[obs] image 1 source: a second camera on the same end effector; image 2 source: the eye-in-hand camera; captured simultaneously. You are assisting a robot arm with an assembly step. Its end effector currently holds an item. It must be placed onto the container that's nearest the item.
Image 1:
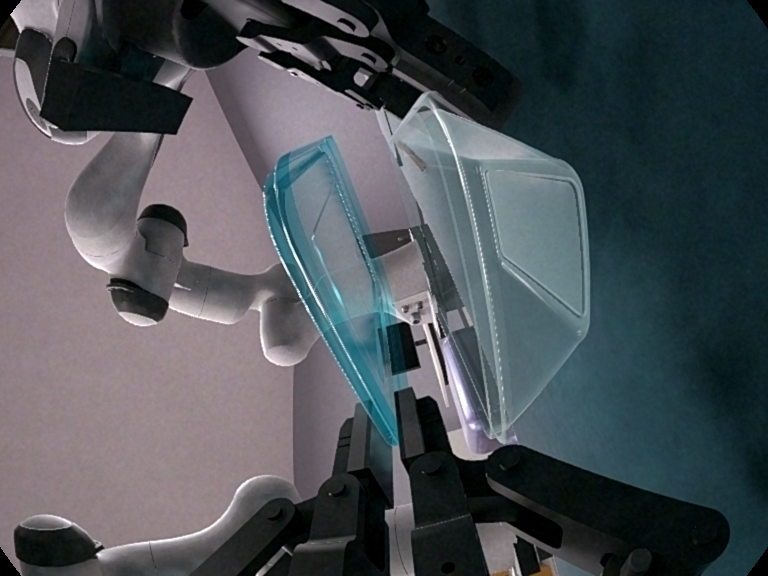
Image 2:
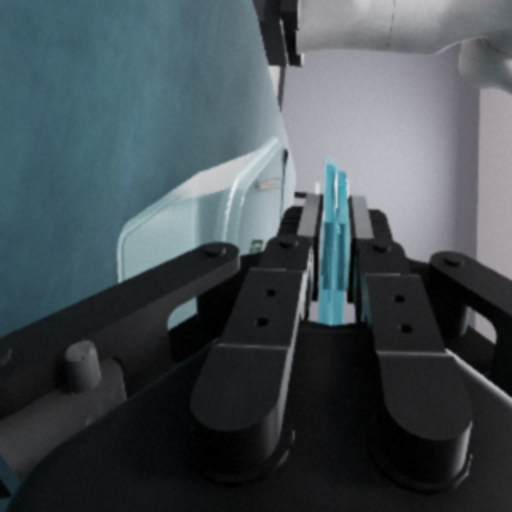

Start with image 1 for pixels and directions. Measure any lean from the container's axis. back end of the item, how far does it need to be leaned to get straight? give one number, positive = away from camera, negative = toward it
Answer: -2°

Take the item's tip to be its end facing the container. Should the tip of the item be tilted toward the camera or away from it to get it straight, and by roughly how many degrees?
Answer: Away from the camera, 2°

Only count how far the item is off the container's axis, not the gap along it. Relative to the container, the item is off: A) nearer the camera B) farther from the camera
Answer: B

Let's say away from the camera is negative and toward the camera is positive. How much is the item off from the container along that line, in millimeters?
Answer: -4.2 mm

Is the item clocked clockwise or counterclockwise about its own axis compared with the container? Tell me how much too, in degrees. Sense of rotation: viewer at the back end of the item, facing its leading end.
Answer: clockwise, 8°

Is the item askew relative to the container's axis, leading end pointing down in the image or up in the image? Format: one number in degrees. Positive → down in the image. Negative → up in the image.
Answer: -2

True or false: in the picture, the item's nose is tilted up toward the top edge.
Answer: True
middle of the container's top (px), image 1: (429,253)
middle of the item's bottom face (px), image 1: (367,264)
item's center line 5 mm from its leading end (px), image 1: (357,268)
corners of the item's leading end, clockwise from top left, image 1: (267,160), (333,133), (392,290), (425,475)
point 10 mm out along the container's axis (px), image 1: (407,260)
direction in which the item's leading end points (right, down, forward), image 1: [0.95, -0.31, -0.10]
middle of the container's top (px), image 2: (263,266)
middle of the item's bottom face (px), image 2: (320,269)
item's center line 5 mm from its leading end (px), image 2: (329,269)
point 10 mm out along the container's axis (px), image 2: (283,268)
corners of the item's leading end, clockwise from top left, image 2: (324,150), (324,159), (311,498), (317,322)
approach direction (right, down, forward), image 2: [-1.00, -0.08, -0.02]
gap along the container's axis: 28.0 mm
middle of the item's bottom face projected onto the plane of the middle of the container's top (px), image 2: (265,265)
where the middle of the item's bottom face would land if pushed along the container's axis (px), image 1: (426,247)
